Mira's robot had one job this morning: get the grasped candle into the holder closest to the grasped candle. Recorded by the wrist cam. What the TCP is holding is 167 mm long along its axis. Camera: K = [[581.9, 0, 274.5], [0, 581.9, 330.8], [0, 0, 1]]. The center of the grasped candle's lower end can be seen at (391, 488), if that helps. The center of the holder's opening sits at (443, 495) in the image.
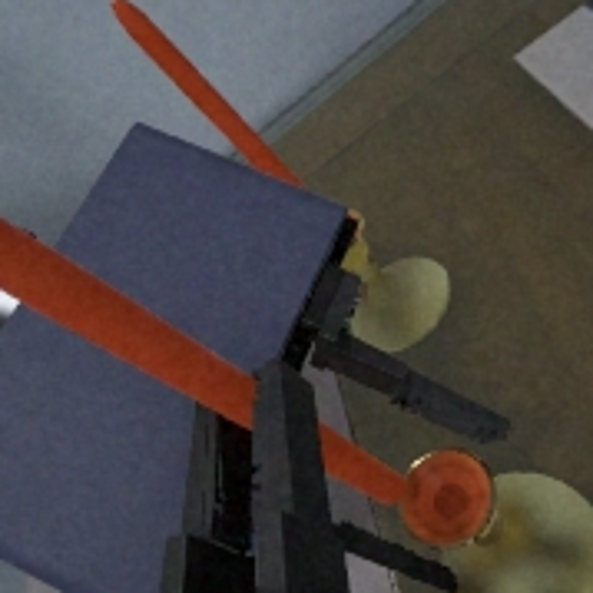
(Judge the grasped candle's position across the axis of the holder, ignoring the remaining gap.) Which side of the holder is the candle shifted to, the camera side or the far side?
The far side, 12.2 mm.
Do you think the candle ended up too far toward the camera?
No
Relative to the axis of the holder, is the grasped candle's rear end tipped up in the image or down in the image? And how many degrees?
1.1 degrees down
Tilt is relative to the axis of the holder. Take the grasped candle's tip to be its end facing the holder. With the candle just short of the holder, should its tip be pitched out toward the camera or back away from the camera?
Out toward the camera
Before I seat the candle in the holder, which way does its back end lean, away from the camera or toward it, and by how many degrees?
Toward the camera, by 7.7 degrees.
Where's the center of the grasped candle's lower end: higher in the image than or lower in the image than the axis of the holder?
Lower
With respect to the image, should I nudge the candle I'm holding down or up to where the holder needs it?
up
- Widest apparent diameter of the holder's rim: 92 px
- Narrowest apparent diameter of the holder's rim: 84 px
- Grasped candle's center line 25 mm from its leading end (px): (357, 468)
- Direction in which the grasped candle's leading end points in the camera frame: [0.56, 0.44, 0.70]
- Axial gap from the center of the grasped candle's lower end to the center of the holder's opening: 9.2 mm
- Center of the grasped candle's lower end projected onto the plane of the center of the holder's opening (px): (404, 497)
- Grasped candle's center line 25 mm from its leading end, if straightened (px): (351, 462)
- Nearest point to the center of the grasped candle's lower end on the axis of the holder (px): (430, 486)
